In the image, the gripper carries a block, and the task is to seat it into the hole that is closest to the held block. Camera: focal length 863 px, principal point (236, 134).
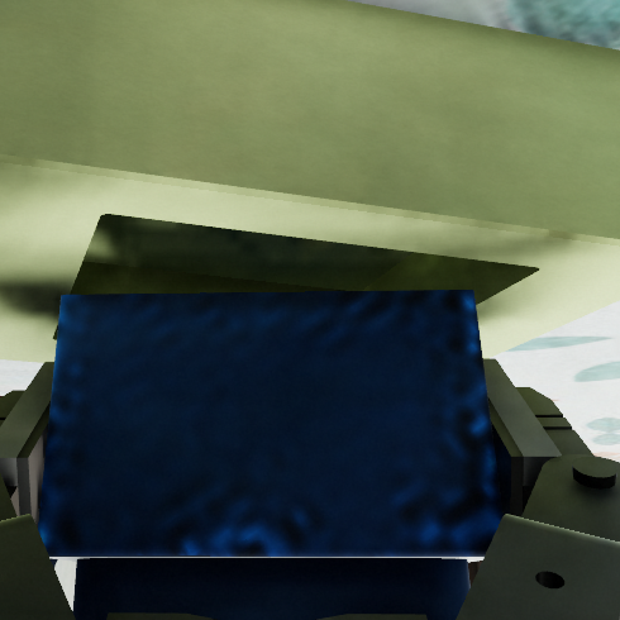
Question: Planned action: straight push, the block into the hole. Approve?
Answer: Not yet. Roll the block 19 degrees clockwise, as seen from its back end. Shift the block 0.7 mm left and 16.5 mm closer to the camera. Then slide it straight in.
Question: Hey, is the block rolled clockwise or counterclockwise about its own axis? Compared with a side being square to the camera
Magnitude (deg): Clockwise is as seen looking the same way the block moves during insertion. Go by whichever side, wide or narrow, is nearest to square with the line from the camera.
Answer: counterclockwise, 1 degree
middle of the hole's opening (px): (264, 308)
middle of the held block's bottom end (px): (268, 344)
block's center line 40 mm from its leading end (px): (271, 590)
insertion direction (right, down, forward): [0.02, -0.88, 0.48]
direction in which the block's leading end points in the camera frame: [0.00, -0.88, 0.47]
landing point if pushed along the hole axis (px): (268, 335)
